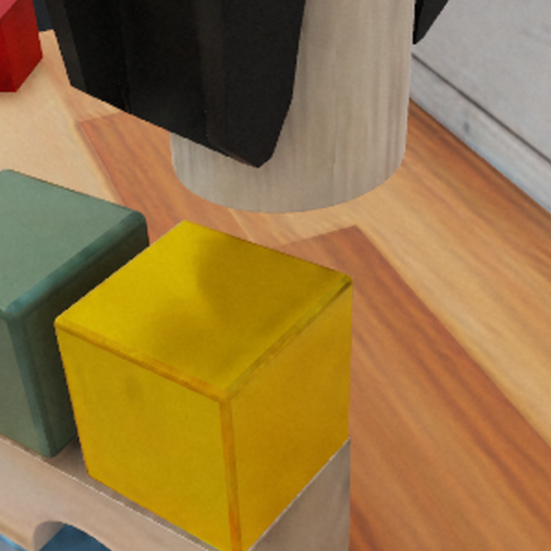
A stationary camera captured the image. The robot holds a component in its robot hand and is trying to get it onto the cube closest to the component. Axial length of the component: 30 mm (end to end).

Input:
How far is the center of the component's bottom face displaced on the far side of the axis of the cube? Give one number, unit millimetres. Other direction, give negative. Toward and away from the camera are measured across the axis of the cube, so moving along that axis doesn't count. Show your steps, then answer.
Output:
Bottom at [286, 152], cube at [202, 295]
Gap along the axis ≈ 13.0 mm
Pushed straight on, it lands at [288, 240]
Its miss has a component of 48.6 px further from the camera
Scale that way ≈ 4.46 px/mm
Offset = 48.6 / 4.46 = 10.9 mm
=> 10.9
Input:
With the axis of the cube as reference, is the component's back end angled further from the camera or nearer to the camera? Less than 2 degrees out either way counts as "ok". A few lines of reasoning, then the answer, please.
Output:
If it were straight, the component would be seen about 61° from end-on
It's seen about 61° from end-on
Its back end leans 61 - 61 = 0°
=> ok
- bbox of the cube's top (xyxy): [47, 213, 357, 399]
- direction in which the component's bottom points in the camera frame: [0.12, 0.73, 0.67]
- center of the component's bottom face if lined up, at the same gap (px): [193, 207]
